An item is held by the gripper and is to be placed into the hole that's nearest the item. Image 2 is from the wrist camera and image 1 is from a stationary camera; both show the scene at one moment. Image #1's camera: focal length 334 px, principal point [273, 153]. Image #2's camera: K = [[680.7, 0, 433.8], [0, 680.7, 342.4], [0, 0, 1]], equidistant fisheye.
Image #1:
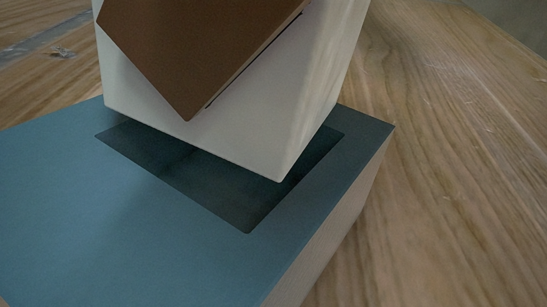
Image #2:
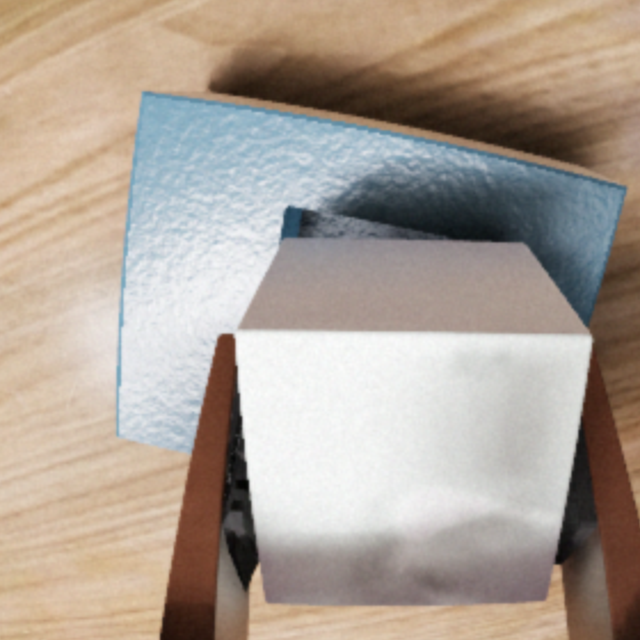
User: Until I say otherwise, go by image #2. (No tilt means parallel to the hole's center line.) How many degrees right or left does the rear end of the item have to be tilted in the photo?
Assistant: 3° left.

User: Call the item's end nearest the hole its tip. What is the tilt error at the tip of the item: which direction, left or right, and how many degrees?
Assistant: Left, 3°

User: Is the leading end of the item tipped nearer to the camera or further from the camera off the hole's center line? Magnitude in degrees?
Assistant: 3 degrees nearer

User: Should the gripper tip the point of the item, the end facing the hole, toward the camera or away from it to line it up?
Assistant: Away from it

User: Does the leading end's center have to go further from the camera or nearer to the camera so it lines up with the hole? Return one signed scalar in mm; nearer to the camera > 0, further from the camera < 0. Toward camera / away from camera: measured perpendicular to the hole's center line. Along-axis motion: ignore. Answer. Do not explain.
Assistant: -1

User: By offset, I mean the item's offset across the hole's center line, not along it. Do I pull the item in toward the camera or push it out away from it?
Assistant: Push it out away from the camera, 1 mm.

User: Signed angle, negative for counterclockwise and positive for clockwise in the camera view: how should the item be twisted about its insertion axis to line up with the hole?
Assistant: 10°

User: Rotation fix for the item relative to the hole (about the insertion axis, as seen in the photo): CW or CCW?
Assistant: CW

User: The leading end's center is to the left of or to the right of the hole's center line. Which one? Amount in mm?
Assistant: 5 mm right
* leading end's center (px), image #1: [234, 105]
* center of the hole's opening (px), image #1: [229, 135]
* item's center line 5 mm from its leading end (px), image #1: [236, 91]
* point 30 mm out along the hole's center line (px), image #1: [232, 42]
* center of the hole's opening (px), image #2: [381, 346]
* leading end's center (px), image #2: [401, 355]
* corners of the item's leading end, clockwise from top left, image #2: [282, 237], [526, 242], [504, 455], [292, 454]
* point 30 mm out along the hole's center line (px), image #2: [374, 400]
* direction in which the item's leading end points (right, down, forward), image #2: [-0.07, -0.40, 0.91]
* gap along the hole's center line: 8 mm
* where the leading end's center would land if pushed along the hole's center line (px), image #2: [402, 342]
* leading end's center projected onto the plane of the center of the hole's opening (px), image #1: [233, 126]

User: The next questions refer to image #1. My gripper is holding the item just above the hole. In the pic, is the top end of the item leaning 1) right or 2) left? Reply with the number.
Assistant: 1

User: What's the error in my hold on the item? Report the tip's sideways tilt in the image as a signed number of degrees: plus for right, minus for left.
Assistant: -4°
